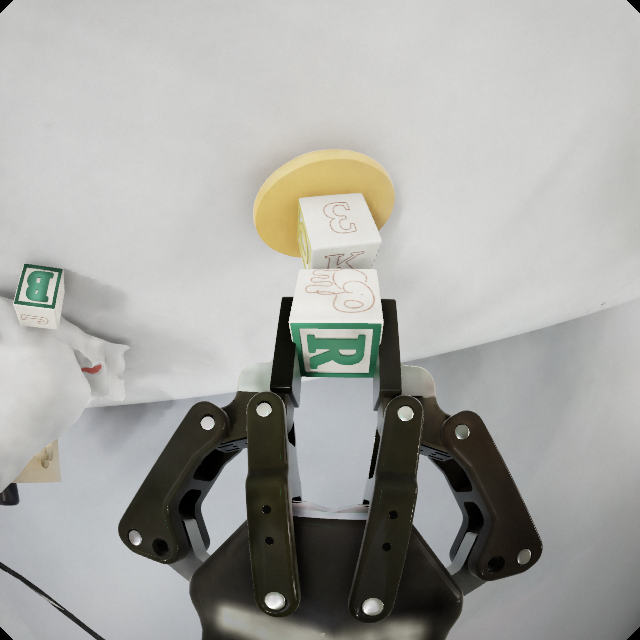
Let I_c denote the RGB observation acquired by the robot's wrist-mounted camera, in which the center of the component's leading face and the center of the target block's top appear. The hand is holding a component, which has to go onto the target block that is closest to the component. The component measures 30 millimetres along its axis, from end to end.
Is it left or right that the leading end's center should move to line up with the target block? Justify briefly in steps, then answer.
Leading end at (338, 297), target block at (343, 265)
Gap along the axis ≈ 14.8 mm
Pushed straight on, it lands at (330, 268)
Its miss has a component of 13.4 px left
Scale that way ≈ 2.27 px/mm
Offset = 13.4 / 2.27 = 5.9 mm
Final answer: right
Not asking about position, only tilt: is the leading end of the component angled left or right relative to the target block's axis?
right
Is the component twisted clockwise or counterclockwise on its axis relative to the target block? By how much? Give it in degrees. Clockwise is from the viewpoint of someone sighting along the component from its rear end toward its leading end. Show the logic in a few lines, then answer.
Across its leading end, its midline runs from (302, 297) to (374, 297)
Matched to the target block, that would run from (302, 294) to (374, 300)
So it's rolled about 6° counterclockwise
Final answer: 6 deg counterclockwise
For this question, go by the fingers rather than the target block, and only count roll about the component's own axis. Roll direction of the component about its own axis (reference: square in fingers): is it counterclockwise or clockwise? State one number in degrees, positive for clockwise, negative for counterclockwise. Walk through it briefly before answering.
Across its leading end, its midline runs from (302, 297) to (374, 297)
Square in the fingers, that would run from (302, 297) to (374, 298)
So it's rolled about 1° counterclockwise
Final answer: -1
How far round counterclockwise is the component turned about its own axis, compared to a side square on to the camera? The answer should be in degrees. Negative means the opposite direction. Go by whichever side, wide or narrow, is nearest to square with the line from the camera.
2
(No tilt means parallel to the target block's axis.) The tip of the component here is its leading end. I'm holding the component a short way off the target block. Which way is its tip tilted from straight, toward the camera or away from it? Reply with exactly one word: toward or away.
away
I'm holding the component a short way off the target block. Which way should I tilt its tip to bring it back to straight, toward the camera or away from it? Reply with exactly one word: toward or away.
toward
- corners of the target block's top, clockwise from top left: (311, 249), (383, 240), (368, 278), (308, 287)
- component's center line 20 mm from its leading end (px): (337, 332)
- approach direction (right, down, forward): [-0.22, -0.90, 0.38]
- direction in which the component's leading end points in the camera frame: [0.07, -0.69, 0.72]
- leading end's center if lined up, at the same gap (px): (352, 294)
